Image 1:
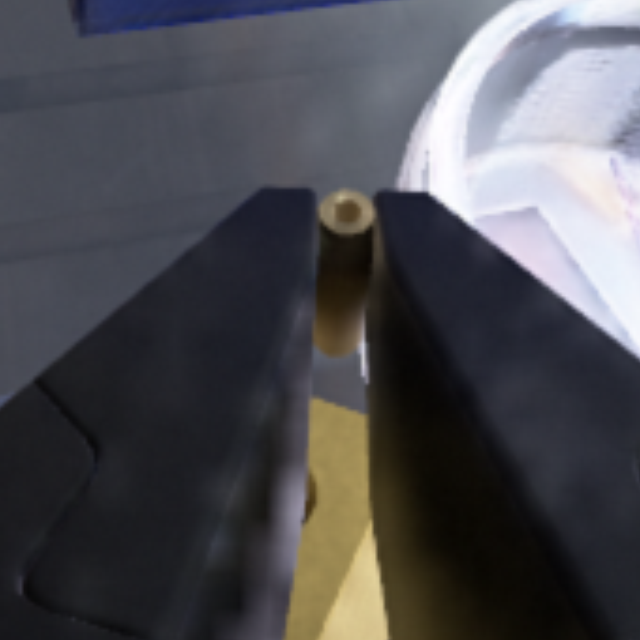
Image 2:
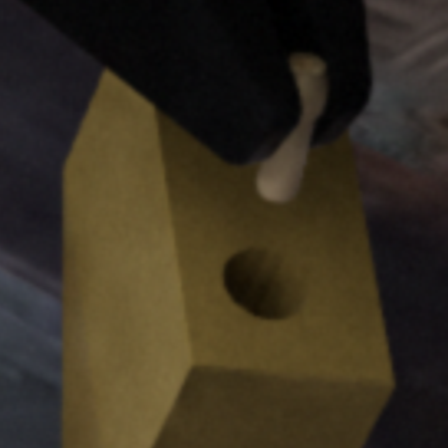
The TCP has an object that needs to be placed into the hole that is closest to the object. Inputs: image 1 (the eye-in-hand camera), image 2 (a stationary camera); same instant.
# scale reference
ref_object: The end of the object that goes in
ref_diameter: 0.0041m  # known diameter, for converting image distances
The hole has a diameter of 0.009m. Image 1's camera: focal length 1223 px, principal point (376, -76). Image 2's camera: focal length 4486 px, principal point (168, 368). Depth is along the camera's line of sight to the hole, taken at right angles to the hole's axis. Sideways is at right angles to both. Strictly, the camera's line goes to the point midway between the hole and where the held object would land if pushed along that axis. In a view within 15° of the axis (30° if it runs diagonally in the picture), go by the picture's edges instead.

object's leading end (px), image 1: (336, 336)
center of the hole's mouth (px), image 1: (262, 492)
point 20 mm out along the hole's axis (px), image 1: (271, 309)
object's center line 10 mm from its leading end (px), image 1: (343, 259)
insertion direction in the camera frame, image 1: [-0.07, 0.90, 0.44]
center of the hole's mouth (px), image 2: (265, 284)
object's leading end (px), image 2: (276, 191)
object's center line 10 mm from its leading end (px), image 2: (295, 109)
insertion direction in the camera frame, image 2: [-0.28, 0.59, 0.76]
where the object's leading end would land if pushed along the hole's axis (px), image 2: (225, 297)
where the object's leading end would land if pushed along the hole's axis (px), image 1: (324, 491)
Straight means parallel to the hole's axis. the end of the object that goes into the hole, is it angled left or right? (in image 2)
right
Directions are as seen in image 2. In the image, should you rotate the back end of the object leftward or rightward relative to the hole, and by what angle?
Rightward, 10°
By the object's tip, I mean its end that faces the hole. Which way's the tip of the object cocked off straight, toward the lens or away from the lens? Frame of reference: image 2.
Toward
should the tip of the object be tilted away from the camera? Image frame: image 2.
yes
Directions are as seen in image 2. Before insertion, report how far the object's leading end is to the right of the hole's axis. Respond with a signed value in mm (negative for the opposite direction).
-3.1
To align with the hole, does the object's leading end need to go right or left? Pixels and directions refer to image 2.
right
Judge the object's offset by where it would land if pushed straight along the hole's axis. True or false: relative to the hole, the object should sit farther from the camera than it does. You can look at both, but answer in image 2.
True
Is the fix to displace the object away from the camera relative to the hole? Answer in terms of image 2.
Yes
